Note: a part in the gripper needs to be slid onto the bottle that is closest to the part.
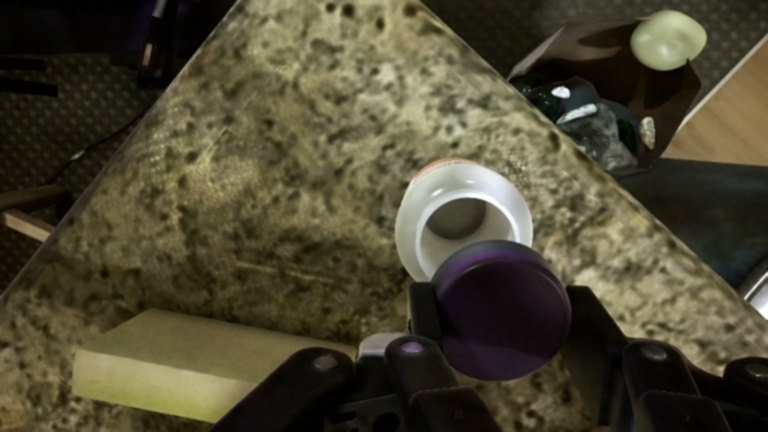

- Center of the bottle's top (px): x=467, y=244
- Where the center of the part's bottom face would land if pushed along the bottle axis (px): x=486, y=284

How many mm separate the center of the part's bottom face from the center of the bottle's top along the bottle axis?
Unclear when looking along the axis: about 5 to 25 mm. A look from the side would settle it.
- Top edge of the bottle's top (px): x=468, y=192

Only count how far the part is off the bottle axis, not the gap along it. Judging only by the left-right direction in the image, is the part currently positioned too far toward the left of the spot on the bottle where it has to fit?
No

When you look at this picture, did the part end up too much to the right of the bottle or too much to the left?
right
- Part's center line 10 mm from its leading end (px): x=498, y=317
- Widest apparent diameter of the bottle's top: 105 px
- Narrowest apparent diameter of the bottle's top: 102 px
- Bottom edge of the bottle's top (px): x=466, y=295

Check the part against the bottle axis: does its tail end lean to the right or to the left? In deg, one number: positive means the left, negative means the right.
-4

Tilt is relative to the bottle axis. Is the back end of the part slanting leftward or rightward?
It slants rightward.

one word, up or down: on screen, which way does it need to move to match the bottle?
up
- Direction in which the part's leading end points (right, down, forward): [0.00, -0.34, 0.94]

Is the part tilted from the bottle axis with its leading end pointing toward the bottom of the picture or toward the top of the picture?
Up
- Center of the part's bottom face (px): x=492, y=300
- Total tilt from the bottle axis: 13°
